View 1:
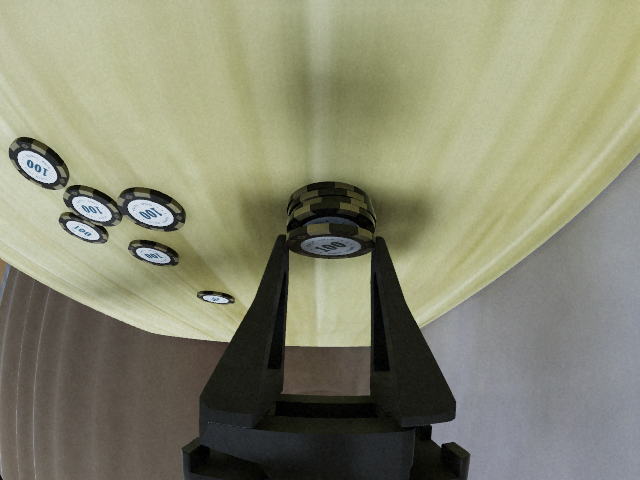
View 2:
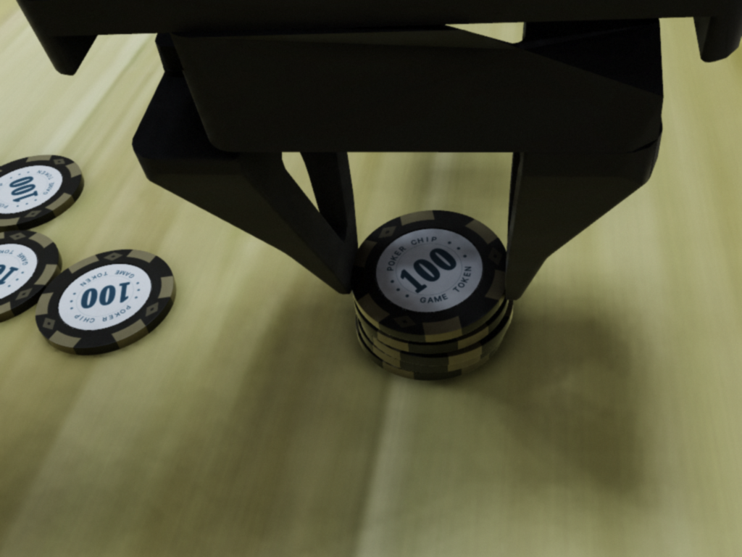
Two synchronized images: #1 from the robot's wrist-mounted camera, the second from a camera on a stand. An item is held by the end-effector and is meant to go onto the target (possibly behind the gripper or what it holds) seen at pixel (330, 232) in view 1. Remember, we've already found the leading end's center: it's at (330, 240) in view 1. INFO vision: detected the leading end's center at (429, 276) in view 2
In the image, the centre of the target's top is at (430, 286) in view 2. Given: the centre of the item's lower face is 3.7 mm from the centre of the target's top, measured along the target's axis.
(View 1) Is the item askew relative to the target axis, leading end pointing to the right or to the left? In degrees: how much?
right, 1 deg
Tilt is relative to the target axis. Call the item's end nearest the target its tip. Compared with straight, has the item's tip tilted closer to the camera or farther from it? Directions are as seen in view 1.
Closer to the camera.
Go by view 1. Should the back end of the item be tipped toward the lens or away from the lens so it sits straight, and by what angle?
Toward the lens, 8°
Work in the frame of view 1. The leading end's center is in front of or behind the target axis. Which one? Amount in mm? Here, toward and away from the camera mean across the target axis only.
behind, 0.2 mm
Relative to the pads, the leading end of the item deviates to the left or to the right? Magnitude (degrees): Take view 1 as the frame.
Unclear from this view: probably between 5 deg left and 27 deg right. A closer look or another angle would help.
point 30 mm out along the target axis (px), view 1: (330, 296)
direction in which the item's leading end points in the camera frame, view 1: [0.03, -0.94, 0.33]
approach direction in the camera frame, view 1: [0.01, -0.89, 0.45]
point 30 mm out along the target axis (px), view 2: (424, 194)
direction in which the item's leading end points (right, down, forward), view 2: [0.13, 0.61, 0.78]
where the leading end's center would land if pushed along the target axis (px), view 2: (430, 286)
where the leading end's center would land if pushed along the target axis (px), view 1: (330, 232)
